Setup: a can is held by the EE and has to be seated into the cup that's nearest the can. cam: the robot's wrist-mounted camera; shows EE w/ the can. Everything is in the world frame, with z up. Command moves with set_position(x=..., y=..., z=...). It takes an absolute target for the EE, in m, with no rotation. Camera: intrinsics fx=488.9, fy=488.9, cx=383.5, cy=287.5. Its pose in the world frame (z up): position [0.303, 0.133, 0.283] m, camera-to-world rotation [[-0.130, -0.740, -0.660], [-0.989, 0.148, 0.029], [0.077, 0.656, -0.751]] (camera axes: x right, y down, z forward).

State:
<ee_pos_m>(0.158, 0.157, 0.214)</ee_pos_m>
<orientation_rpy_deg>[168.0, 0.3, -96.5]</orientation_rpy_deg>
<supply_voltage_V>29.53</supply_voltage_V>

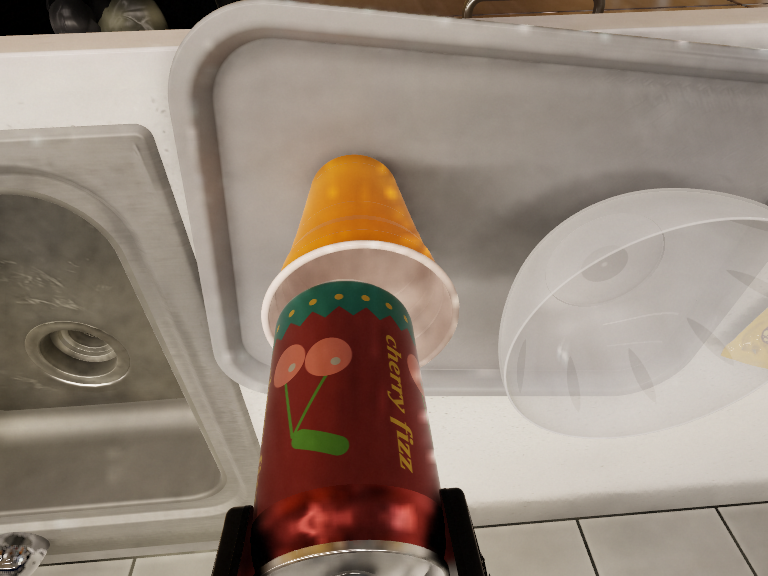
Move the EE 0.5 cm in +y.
set_position(x=0.158, y=0.162, z=0.214)

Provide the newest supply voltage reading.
29.53 V
